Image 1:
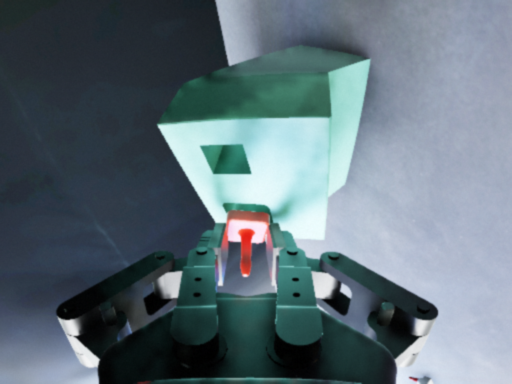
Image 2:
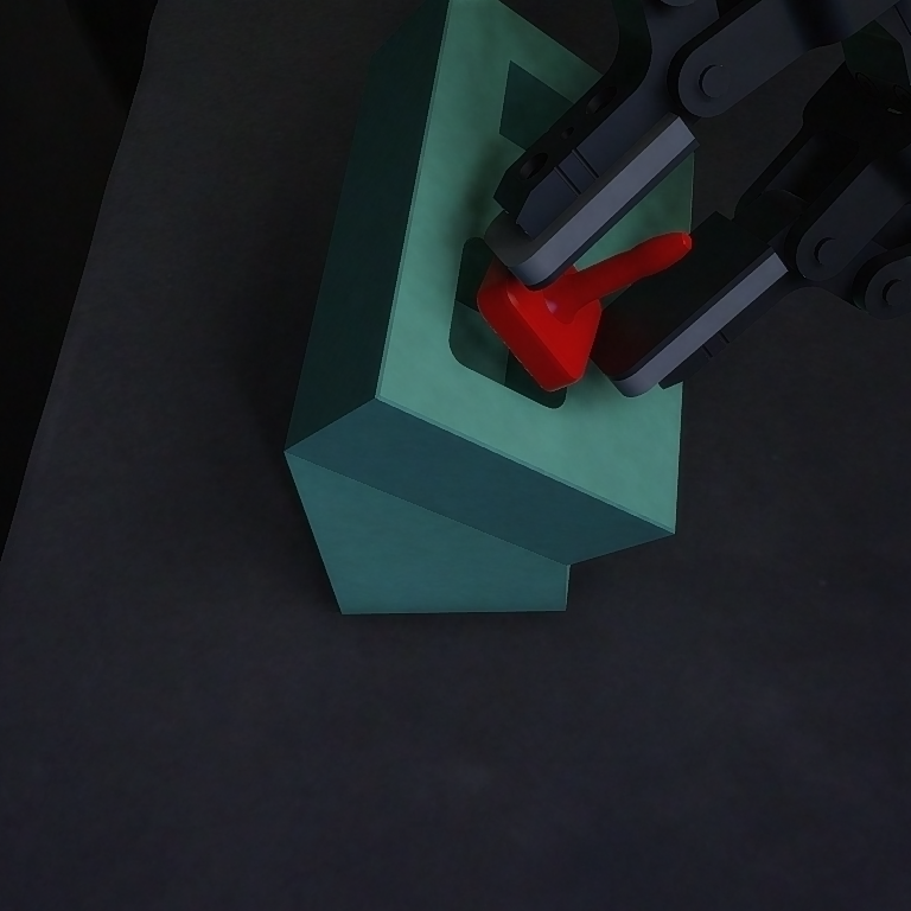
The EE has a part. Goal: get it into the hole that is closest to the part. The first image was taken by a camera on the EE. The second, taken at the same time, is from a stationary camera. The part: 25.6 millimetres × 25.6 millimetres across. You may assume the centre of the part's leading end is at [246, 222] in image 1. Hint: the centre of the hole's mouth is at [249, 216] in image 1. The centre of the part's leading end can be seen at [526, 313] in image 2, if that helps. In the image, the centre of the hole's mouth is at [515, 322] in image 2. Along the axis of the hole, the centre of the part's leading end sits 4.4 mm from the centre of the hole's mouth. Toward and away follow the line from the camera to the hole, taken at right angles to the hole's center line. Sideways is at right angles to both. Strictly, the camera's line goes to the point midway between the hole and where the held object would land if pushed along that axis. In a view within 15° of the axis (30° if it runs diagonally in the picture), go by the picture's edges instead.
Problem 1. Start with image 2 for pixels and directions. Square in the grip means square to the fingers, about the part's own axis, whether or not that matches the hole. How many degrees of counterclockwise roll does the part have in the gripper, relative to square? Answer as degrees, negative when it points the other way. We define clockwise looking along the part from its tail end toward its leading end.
-7
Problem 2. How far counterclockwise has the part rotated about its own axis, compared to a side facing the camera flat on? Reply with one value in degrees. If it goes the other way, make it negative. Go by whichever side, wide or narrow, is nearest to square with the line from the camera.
27
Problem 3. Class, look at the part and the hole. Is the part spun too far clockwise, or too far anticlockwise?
clockwise
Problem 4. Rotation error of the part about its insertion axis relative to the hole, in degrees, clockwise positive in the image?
+19
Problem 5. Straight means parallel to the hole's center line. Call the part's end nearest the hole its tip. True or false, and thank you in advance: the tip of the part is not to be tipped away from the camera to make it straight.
False
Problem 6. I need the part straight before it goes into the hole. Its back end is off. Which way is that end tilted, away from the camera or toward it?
Away from the camera.
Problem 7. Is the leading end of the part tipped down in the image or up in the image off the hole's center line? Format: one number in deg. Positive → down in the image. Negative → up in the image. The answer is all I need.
-5
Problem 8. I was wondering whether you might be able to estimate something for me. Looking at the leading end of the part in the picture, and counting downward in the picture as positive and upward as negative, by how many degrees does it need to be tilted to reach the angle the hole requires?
+5°
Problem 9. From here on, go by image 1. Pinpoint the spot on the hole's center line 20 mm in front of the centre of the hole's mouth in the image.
[243, 244]
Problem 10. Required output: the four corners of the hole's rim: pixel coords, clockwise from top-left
[220, 202], [268, 204], [274, 228], [233, 225]
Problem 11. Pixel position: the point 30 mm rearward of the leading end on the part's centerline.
[245, 265]
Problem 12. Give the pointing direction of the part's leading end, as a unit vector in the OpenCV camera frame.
[0.00, -0.75, 0.66]
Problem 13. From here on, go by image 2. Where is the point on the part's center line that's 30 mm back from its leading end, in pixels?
[657, 253]
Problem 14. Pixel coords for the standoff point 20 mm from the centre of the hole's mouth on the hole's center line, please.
[583, 283]
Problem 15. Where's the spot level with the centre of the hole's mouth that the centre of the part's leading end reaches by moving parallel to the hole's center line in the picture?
[512, 321]
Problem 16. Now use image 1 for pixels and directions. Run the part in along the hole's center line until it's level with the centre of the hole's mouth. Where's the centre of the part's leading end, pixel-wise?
[247, 216]
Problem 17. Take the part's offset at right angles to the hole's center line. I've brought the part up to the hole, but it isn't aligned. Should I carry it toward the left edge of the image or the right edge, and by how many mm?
The right edge, 0.7 mm
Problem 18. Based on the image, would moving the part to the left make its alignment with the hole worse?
Yes
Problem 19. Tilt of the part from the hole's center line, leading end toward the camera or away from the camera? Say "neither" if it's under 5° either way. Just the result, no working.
Away
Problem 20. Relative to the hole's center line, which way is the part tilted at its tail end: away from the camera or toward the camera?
Toward
